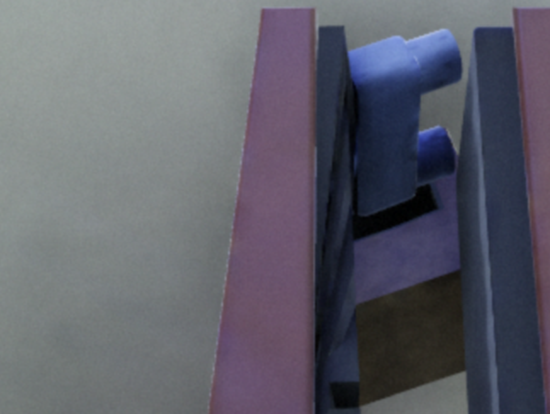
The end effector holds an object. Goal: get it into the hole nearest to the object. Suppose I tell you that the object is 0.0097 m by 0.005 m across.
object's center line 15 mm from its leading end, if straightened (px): (362, 72)
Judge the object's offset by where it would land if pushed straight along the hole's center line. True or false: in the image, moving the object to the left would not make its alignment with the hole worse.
True
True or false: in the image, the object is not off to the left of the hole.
True
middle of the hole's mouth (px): (381, 206)
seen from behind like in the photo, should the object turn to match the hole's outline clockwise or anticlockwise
clockwise
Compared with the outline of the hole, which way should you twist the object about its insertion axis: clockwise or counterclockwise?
Twist it clockwise.
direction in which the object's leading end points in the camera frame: [0.02, 0.70, 0.71]
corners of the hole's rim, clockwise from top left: (323, 202), (424, 168), (441, 211), (337, 246)
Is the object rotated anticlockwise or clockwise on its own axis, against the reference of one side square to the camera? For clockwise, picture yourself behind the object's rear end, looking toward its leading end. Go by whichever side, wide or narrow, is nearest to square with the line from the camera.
anticlockwise
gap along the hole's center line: 9.3 mm
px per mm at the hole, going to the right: 10.1
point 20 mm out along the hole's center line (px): (337, 64)
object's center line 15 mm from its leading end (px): (399, 77)
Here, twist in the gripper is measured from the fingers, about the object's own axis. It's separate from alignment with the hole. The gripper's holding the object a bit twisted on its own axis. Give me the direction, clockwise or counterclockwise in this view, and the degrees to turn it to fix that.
Clockwise, 24°
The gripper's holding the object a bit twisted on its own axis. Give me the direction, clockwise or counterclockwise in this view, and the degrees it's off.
Counterclockwise, 24°
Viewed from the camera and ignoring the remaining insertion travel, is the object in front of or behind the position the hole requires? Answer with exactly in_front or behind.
in_front
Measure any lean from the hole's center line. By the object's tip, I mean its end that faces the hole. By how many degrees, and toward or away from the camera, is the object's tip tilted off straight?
6 degrees, away from the camera.
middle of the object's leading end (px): (396, 187)
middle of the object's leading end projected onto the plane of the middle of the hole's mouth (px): (415, 251)
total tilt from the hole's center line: 12 degrees
